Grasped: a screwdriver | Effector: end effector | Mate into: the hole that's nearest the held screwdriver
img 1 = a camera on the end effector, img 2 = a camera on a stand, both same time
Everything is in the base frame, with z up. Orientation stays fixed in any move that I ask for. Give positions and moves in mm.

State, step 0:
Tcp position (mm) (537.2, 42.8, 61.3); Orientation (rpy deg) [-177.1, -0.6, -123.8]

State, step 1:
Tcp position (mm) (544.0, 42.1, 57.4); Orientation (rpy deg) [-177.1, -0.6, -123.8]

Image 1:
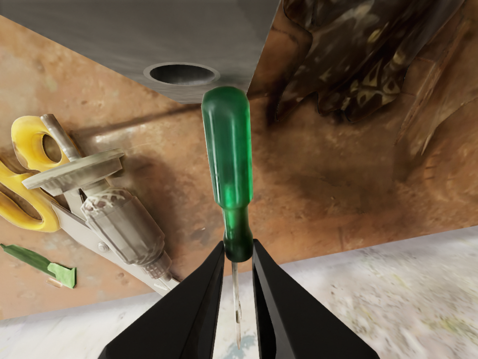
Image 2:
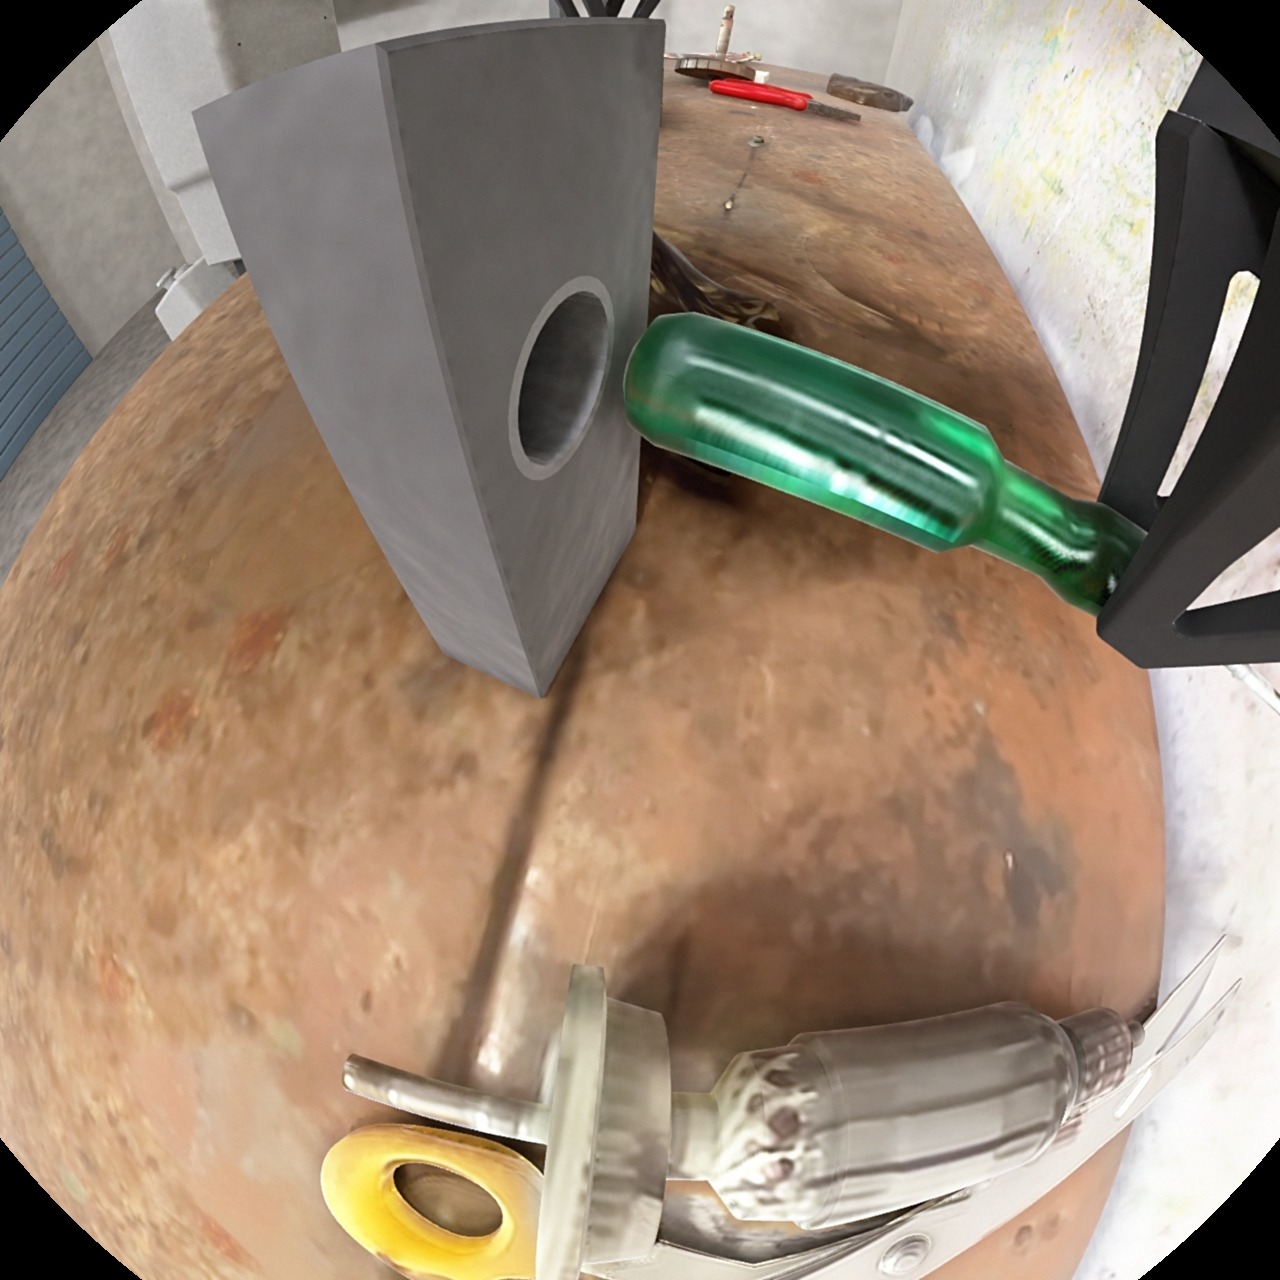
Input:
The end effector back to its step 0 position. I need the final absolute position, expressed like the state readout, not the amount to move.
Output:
(537.2, 42.8, 61.3)
